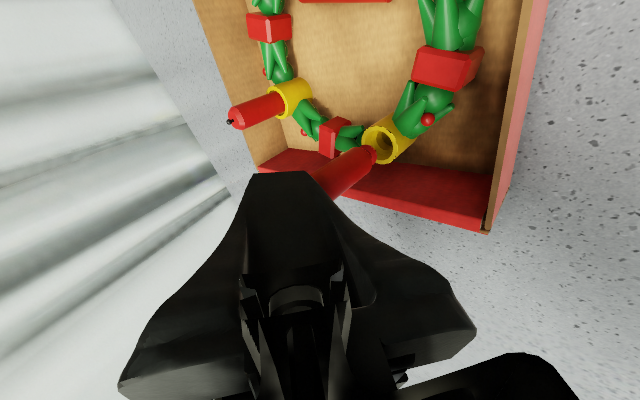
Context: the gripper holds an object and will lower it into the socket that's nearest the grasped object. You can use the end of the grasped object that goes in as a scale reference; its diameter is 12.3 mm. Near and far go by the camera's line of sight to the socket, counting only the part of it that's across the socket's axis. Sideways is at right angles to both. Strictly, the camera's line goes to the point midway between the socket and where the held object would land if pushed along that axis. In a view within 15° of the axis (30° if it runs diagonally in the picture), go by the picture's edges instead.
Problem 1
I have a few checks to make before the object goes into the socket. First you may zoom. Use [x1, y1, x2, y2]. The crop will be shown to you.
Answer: [320, 100, 430, 210]
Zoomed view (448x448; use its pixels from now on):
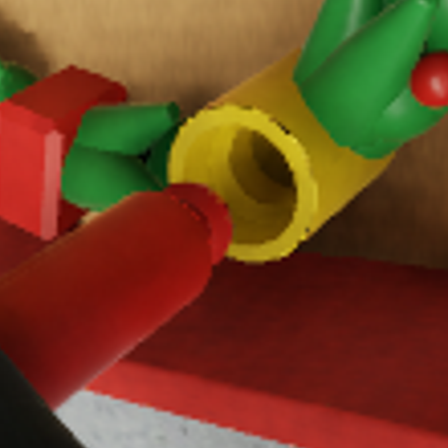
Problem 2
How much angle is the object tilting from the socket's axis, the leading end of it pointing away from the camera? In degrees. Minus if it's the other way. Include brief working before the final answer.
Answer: If it were straight, the object would be seen about 41° from end-on
It's seen about 38° from end-on
Its tail end leans 41 - 38 = 3° toward the camera, so its leading end points away from the camera
Answer: 3
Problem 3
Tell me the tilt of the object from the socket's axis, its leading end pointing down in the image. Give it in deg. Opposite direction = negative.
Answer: 1
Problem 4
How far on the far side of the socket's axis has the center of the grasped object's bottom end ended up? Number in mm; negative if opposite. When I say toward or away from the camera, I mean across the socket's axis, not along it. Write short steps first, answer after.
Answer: Leading end at [197, 220], socket at [238, 186]
Gap along the axis ≈ 11.5 mm
Pushed straight in, it lands at [241, 187]
Its miss has a component of 2.5 px toward the camera
Scale that way ≈ 5.72 px/mm
Offset = 2.5 / 5.72 = 0.4 mm
Answer: -0.4
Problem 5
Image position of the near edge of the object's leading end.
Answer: [227, 197]
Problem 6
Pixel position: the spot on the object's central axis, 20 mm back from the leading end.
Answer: [116, 279]
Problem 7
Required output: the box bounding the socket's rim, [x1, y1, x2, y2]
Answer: [183, 124, 297, 245]
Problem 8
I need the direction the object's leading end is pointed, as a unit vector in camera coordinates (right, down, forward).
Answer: [0.63, -0.48, 0.61]
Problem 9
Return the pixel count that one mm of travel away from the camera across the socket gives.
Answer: 5.7
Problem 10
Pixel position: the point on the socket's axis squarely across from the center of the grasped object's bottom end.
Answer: [194, 220]
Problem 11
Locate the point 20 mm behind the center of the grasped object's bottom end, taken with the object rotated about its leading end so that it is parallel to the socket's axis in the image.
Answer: [112, 285]
